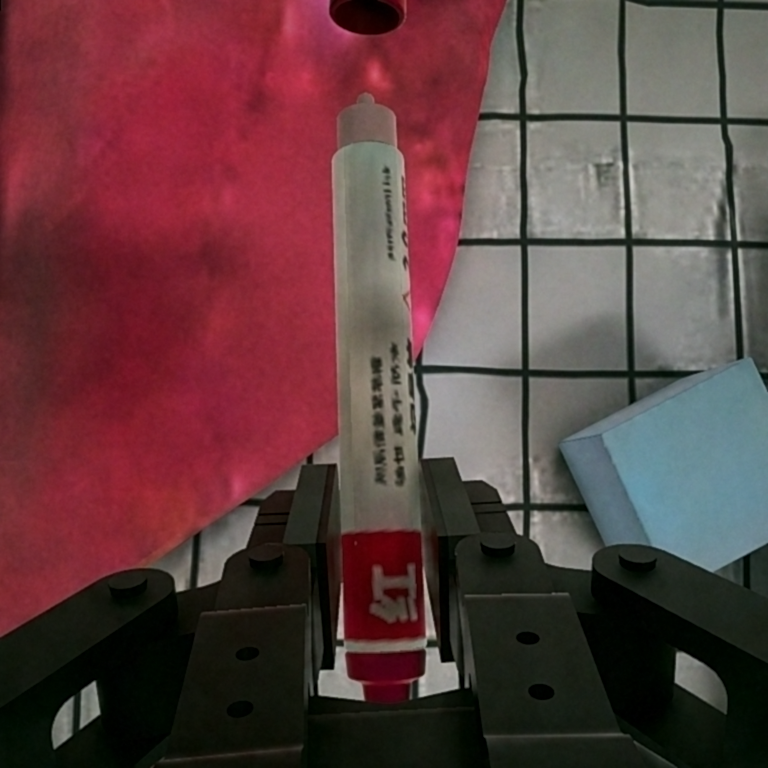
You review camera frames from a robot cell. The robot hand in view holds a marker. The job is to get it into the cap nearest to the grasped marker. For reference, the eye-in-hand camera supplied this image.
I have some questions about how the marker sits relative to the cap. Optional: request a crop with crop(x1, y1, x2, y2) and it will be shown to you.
crop(210, 0, 600, 390)
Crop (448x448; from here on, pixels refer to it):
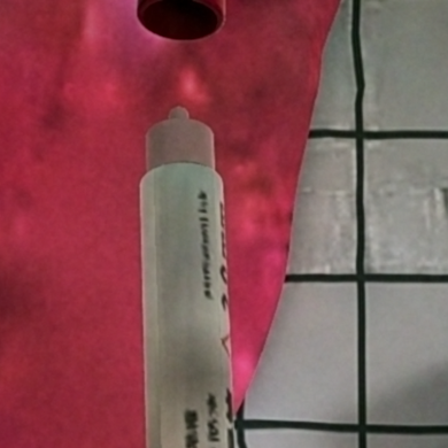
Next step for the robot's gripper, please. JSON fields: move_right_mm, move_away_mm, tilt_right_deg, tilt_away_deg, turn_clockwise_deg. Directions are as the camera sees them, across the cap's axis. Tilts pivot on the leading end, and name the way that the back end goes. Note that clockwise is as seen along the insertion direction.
{"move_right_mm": -0.6, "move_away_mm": -2.3, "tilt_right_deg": -5, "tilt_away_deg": 8, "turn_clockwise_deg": 0}
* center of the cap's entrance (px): (180, 19)
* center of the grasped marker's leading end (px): (178, 108)
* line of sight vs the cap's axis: 61 deg
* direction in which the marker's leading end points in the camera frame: [-0.04, -0.97, 0.23]
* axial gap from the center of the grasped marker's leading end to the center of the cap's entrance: 16.0 mm
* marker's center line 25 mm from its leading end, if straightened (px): (171, 239)
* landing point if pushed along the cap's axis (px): (182, 26)
